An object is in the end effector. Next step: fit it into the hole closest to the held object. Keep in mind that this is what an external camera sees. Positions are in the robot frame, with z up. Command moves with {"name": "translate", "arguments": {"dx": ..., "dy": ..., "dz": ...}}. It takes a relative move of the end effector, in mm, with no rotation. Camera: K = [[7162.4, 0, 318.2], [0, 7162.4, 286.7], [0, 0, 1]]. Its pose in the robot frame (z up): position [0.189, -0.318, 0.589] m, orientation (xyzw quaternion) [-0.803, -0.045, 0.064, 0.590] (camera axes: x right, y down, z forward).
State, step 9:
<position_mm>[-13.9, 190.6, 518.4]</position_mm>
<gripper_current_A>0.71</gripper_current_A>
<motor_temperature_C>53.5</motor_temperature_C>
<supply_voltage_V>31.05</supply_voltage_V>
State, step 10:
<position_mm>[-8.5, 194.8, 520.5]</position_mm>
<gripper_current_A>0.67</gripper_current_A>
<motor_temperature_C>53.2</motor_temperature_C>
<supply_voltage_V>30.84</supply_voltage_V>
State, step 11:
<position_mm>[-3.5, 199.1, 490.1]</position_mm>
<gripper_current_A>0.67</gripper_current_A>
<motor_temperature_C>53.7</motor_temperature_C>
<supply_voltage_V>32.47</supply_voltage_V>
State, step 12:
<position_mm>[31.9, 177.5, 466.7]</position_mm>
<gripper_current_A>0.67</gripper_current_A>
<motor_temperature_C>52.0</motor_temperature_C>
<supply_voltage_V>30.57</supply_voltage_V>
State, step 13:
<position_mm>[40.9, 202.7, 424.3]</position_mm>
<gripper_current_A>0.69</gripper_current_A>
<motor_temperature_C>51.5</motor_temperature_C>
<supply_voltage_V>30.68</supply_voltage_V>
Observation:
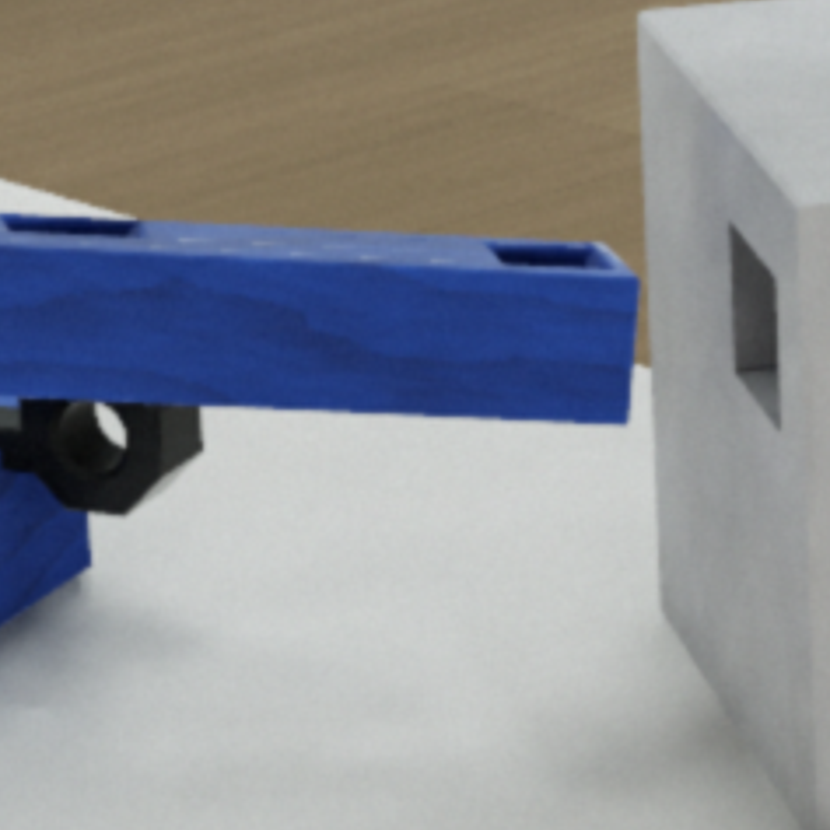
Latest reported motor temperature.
51.5 C

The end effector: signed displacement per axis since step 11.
[44.4, 3.6, -65.8]
